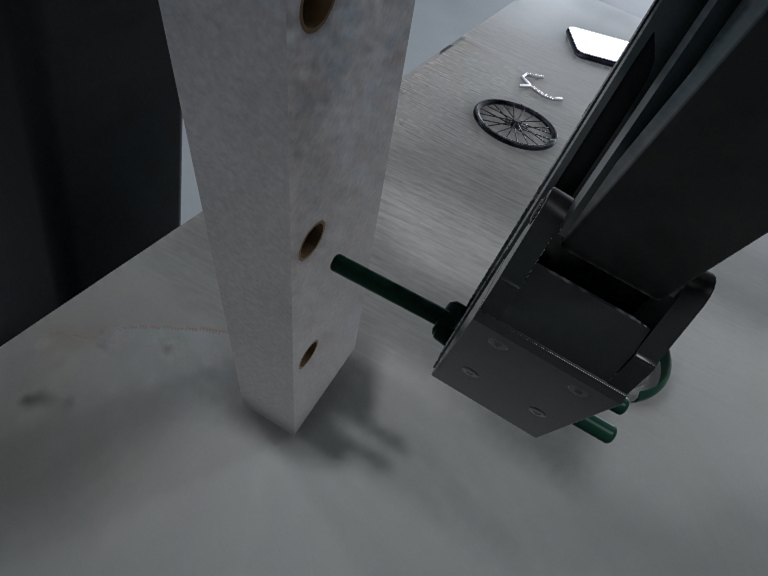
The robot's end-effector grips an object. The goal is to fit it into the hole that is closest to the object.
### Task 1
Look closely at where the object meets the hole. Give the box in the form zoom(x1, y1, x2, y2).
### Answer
zoom(250, 170, 420, 340)
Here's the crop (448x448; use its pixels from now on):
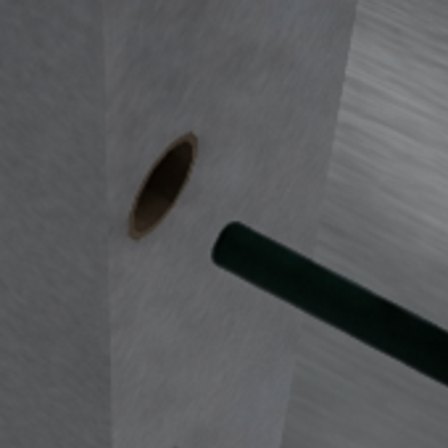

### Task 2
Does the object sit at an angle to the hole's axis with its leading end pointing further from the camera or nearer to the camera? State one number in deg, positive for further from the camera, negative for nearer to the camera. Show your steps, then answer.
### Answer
Leading end at [218, 238]
20 mm back along its center line: [413, 348]
If it were straight, that would be at [412, 346]
The difference has a component of 2.3 px further from the camera
At about 1.56 px/mm, that's 2.3 / 1.56 = 1.5 mm
Its tail end leans asin(1.5 / 20) = 4° that way, so its leading end points nearer to the camera
So: -4

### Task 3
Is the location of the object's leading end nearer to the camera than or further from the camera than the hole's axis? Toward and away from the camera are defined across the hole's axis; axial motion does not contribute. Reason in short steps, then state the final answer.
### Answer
Leading end at [218, 238], hole at [163, 186]
Gap along the axis ≈ 5.7 mm
Pushed straight in, it lands at [165, 209]
Its miss has a component of 12.4 px further from the camera
Scale that way ≈ 3.56 px/mm
Offset = 12.4 / 3.56 = 3.5 mm
So: Further

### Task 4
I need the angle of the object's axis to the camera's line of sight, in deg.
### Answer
78°

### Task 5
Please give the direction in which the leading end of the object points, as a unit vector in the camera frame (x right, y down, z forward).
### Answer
[-0.87, -0.49, 0.11]

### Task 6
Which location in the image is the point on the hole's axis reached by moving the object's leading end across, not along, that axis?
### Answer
[217, 216]
